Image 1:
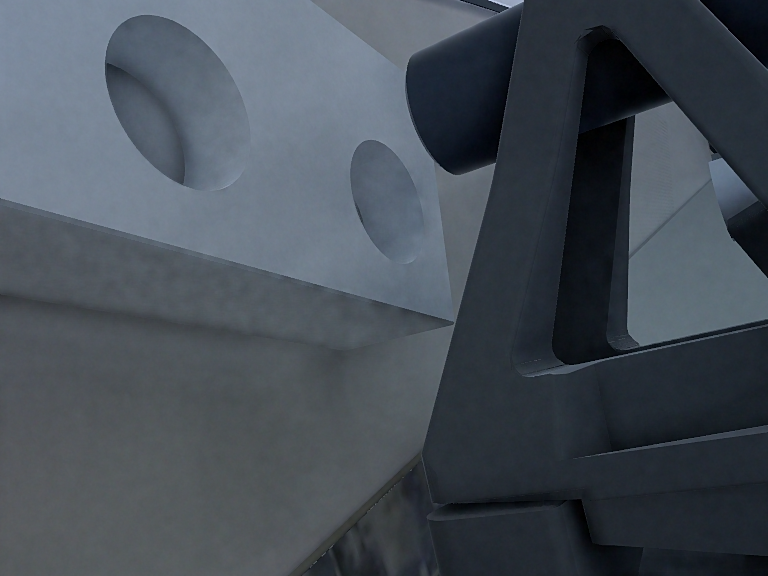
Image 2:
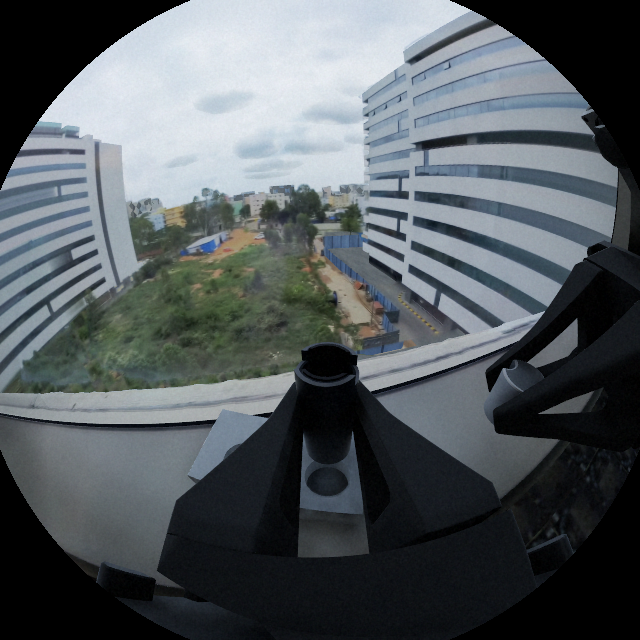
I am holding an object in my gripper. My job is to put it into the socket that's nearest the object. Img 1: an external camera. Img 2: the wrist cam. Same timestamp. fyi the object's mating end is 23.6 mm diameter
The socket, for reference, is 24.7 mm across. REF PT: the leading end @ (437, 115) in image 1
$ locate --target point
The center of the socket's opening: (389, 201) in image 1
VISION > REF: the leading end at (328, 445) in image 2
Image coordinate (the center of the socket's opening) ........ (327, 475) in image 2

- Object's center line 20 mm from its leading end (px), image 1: (538, 74)
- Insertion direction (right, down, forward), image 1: [-0.82, 0.23, 0.53]
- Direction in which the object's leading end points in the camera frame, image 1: [-0.82, 0.22, 0.54]
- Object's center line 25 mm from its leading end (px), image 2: (327, 419)
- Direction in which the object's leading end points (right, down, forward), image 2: [0.03, 0.85, 0.52]
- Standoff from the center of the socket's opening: 13.3 mm
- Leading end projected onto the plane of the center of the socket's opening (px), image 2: (328, 456)
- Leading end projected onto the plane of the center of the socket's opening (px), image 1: (379, 139)
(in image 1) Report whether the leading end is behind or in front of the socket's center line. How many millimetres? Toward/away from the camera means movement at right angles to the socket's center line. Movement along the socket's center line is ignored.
5.0 mm behind
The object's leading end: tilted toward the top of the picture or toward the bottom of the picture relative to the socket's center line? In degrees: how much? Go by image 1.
1° up
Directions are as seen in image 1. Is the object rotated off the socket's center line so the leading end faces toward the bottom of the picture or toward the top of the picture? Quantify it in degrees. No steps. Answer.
1° up
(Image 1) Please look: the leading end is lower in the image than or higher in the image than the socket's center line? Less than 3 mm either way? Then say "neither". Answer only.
Higher
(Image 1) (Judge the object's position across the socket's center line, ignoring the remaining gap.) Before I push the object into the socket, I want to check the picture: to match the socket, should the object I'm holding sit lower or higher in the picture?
lower
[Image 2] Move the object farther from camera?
No
